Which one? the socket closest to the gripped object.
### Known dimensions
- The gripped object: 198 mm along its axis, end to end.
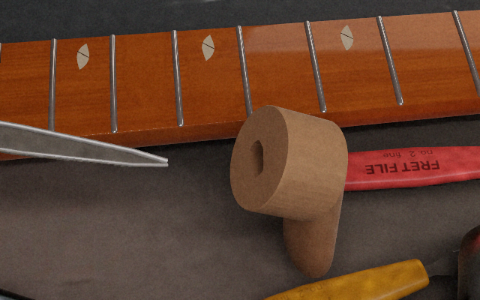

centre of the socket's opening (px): x=257, y=157
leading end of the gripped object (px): x=167, y=162
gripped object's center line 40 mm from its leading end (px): x=33, y=140
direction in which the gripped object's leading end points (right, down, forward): [0.87, 0.16, 0.46]
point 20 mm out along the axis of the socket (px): x=202, y=144
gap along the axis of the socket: 32.1 mm
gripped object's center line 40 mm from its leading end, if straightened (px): x=36, y=134
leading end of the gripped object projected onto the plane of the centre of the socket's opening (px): x=258, y=182

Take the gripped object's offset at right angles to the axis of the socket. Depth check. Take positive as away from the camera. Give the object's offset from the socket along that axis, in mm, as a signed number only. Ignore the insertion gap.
-4.0

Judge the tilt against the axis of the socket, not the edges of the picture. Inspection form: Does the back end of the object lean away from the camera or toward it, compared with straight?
The back end leans 2° away from the camera.

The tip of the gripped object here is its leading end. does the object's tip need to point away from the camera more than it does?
yes
